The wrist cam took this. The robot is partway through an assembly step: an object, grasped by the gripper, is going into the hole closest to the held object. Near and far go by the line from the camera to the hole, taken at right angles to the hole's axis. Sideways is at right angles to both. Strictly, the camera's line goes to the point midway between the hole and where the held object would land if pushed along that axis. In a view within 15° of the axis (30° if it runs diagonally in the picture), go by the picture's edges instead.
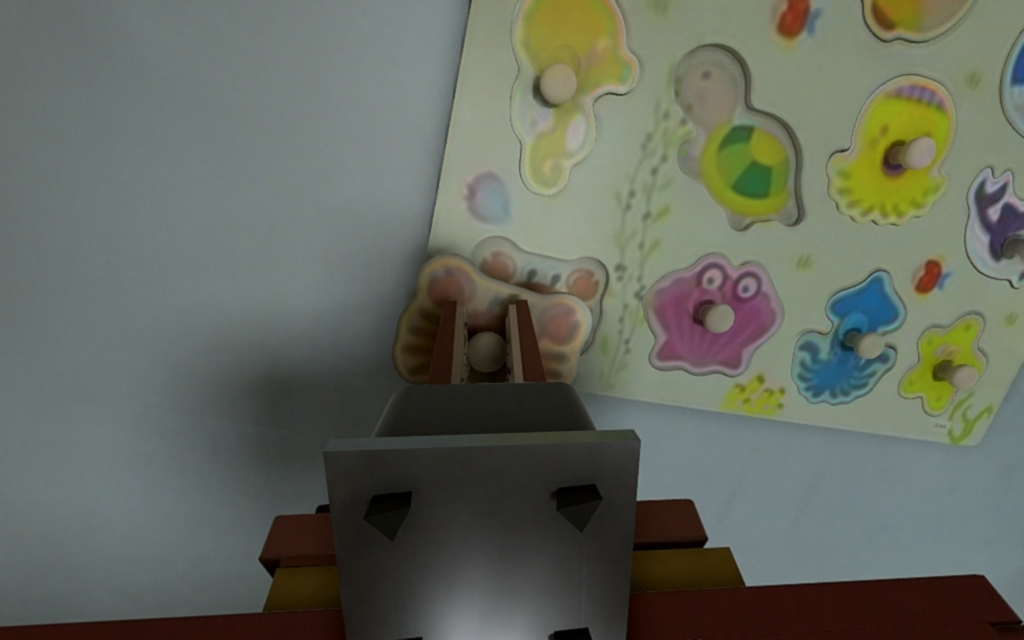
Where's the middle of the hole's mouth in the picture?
[534, 302]
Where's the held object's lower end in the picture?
[493, 337]
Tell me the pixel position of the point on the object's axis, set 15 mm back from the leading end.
[494, 352]
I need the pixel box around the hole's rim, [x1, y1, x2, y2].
[455, 236, 608, 362]
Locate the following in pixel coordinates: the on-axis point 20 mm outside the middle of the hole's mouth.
[545, 315]
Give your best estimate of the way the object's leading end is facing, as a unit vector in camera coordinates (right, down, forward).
[-0.06, -0.24, 0.97]
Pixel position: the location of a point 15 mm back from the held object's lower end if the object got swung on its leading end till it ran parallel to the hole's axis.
[498, 353]
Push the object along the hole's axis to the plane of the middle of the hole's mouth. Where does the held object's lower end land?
[484, 313]
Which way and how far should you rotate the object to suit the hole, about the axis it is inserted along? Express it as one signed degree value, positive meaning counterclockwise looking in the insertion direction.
+5.6°
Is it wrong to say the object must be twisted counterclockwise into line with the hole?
No
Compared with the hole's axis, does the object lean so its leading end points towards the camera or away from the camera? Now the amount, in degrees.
away, 4.3°
